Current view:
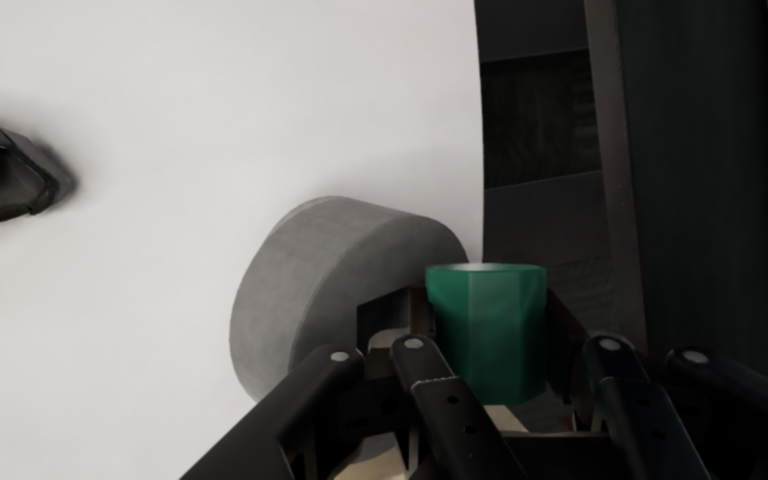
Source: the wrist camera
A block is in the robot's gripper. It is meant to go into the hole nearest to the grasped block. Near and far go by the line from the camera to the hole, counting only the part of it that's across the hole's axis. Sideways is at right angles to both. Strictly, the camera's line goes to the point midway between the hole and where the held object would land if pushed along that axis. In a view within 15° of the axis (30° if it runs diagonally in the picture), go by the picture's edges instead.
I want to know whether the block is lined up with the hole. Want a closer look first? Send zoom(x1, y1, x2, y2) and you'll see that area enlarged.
zoom(240, 140, 570, 470)
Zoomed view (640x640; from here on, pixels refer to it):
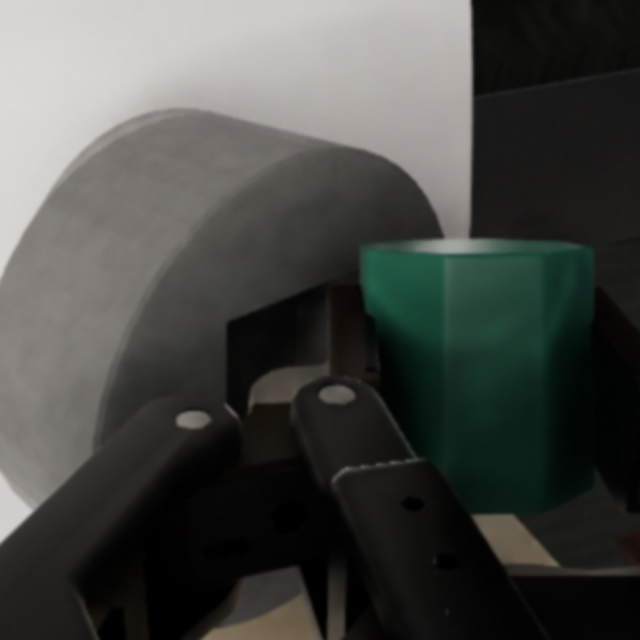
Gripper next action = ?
Swing the block's back end 11° toward the bottom of the picture and 6° further from the camera, pivoting on its leading end. Roll it 12° anticlockwise, as seen from its back end. Shift the block 13.5 mm toward the bottom of the picture and 4.3 mm nearer to the camera. Then guide it straight in.
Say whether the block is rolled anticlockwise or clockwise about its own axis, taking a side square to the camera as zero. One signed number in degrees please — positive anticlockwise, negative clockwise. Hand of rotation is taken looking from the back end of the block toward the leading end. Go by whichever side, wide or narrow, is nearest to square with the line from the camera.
12
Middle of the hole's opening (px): (305,391)
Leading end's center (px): (386,349)
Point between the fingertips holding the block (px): (459,331)
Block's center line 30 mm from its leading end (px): (531,370)
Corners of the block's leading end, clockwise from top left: (352,243), (416,239), (418,446), (354,466)
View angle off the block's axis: 51°
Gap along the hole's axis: 9.7 mm
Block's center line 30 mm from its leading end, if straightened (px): (529,411)
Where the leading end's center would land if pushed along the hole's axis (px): (347,332)
